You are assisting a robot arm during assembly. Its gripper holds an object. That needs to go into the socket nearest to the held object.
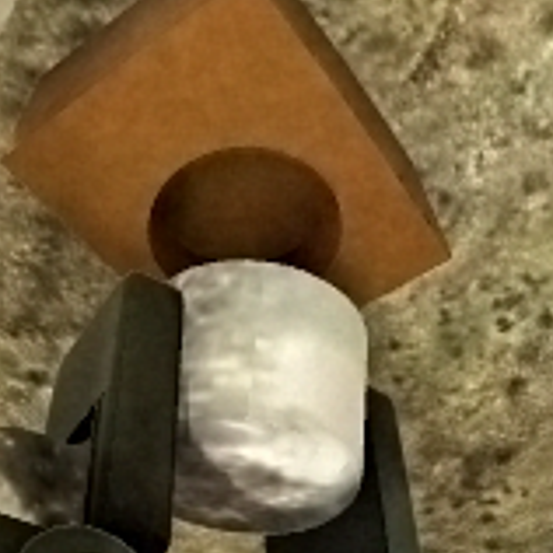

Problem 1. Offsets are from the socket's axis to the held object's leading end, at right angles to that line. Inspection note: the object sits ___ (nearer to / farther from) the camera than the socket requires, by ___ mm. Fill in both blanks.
Nearer to, 4 mm
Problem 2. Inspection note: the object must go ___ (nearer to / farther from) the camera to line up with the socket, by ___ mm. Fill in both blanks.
Farther from, 4 mm
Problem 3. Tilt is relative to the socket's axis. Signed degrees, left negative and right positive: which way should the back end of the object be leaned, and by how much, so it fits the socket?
+9°
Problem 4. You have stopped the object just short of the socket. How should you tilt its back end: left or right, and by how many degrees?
Right, 9°
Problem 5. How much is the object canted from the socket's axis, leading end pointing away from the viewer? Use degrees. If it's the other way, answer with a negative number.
-12
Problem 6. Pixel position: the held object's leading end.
(254, 336)
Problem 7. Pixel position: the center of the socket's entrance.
(245, 233)
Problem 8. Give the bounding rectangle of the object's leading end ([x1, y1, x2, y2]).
[144, 260, 366, 397]
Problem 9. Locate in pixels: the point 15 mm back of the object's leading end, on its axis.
(241, 437)
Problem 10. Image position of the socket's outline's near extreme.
(239, 146)
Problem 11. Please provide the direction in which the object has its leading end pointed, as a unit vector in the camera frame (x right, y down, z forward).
[0.13, -0.81, 0.57]
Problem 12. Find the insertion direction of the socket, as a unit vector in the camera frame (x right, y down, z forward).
[0.00, -0.68, 0.73]
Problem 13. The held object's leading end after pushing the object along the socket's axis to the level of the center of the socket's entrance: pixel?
(246, 212)
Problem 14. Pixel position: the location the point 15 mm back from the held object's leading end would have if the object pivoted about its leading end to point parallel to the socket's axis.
(260, 422)
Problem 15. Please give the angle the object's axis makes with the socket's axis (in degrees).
14
